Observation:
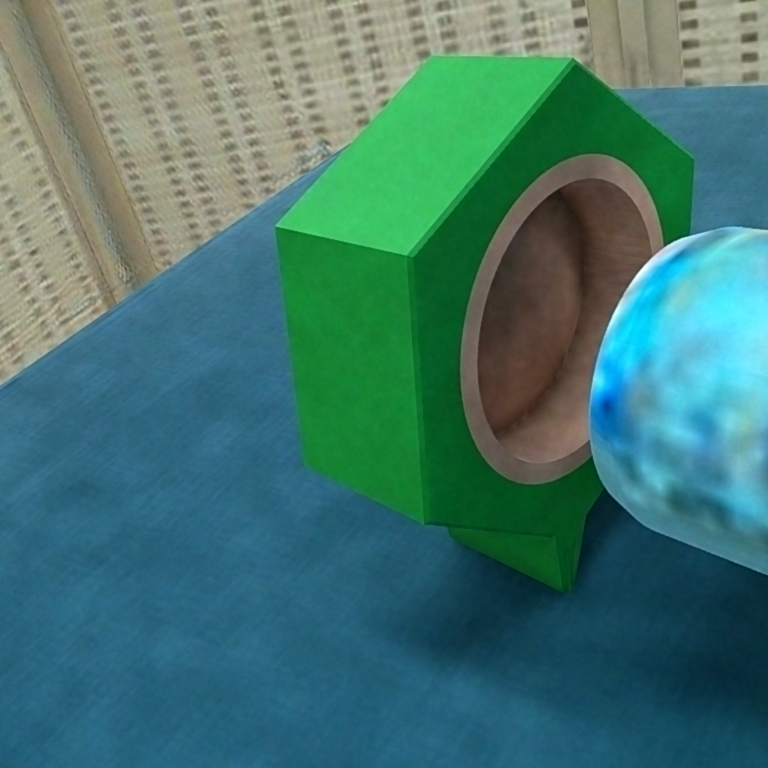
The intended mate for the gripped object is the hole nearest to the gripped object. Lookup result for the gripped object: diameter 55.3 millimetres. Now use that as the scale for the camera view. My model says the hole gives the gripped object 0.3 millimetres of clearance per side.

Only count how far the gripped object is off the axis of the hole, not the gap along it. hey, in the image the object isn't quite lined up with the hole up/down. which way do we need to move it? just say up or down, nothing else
up

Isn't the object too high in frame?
No

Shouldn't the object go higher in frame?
Yes

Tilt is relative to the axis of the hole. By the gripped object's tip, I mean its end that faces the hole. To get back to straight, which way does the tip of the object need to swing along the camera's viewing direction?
Toward the camera

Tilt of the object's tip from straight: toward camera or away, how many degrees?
Away, 2°

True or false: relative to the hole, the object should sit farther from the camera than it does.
False

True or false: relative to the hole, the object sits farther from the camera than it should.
True

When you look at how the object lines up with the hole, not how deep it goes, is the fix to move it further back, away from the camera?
No
